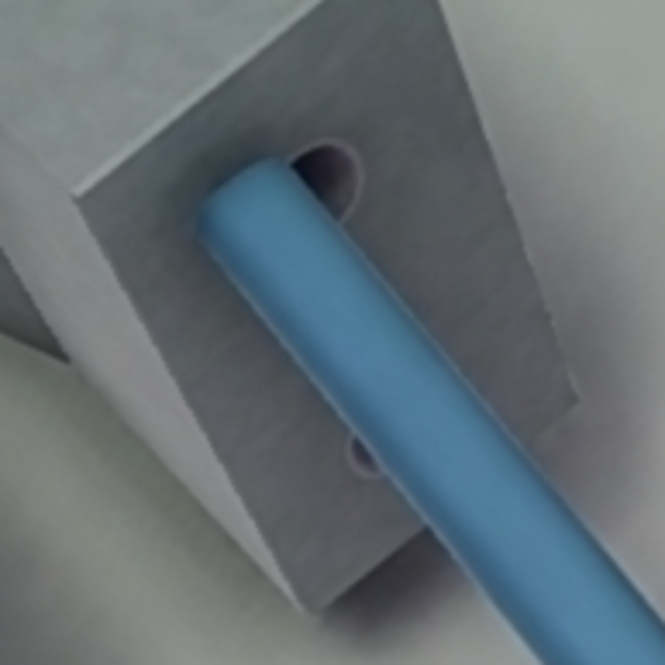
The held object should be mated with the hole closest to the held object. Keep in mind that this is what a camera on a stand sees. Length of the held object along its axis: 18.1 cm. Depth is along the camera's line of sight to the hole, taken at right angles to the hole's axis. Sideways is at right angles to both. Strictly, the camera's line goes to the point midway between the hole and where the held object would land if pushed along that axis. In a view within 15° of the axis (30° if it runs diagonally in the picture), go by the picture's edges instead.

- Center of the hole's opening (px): [302, 204]
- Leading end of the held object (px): [241, 199]
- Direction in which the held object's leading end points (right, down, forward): [-0.47, -0.71, 0.52]
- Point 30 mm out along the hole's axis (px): [587, 476]
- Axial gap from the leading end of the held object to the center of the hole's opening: 2 mm
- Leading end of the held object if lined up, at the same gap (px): [319, 220]
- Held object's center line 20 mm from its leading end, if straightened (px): [429, 381]
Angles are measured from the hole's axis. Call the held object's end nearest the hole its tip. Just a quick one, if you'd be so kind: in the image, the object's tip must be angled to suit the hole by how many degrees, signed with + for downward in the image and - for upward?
+6°
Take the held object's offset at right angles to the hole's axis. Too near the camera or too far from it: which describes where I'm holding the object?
Too near the camera.
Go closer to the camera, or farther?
Farther.
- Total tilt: 6 degrees
